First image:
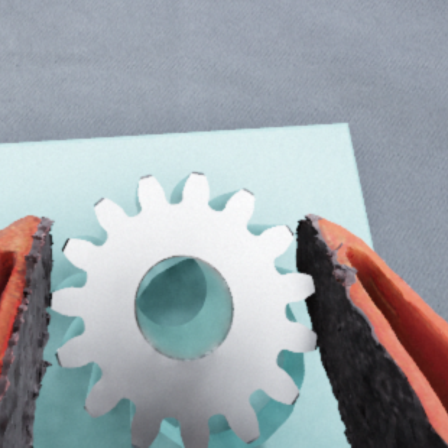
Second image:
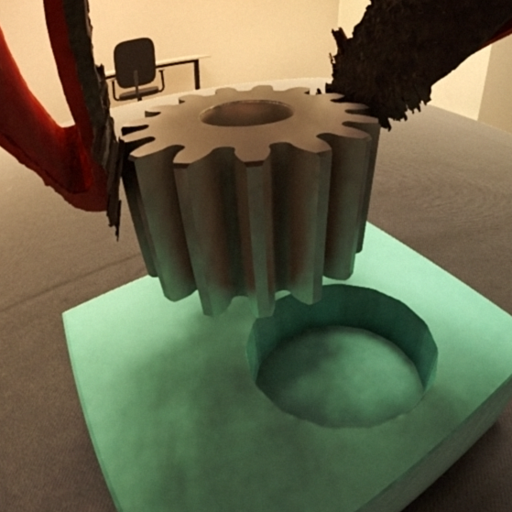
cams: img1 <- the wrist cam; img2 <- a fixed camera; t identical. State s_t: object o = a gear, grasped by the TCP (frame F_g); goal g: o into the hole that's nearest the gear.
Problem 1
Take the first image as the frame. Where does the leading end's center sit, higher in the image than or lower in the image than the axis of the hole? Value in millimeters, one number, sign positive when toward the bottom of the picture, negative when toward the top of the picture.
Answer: -15.0
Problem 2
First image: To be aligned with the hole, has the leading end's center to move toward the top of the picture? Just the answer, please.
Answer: No
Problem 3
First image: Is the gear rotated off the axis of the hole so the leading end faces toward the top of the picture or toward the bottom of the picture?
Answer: Up
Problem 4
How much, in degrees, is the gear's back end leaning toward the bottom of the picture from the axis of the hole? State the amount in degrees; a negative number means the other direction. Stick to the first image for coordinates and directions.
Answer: +4
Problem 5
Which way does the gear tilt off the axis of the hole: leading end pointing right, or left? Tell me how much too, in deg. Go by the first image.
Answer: Right, 1°
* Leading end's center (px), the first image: (169, 287)
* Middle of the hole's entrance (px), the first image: (214, 350)
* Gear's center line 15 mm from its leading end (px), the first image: (177, 297)
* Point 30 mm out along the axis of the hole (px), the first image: (245, 376)
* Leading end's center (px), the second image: (253, 239)
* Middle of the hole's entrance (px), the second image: (343, 343)
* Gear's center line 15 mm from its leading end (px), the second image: (248, 169)
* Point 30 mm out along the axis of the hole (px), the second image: (353, 223)
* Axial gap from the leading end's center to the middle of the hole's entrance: 22.8 mm
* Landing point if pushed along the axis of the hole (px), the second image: (261, 324)
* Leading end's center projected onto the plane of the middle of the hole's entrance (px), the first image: (159, 283)
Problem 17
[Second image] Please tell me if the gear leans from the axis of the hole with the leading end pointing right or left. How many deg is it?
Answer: Left, 1°
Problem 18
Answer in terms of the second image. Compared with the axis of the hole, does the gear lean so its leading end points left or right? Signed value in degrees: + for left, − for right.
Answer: +1
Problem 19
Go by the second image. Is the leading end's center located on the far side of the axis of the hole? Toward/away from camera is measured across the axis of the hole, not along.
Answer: Yes
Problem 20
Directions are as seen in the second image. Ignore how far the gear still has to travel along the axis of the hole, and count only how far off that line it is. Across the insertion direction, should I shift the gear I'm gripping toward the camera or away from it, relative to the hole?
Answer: I should shift it toward the camera.
